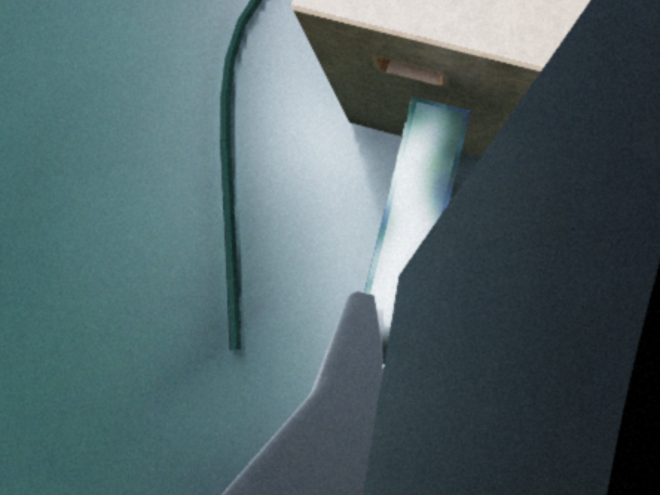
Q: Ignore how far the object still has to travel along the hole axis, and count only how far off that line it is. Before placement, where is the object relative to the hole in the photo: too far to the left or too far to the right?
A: It's too far to the right.

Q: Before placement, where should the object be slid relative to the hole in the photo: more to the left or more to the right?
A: It should be slid more to the left.

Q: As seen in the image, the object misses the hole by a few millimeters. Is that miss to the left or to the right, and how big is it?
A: To the right, 5.9 mm

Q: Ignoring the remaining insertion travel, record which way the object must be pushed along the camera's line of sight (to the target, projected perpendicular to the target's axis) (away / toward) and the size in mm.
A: Away, 1.6 mm

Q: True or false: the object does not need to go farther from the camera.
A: False
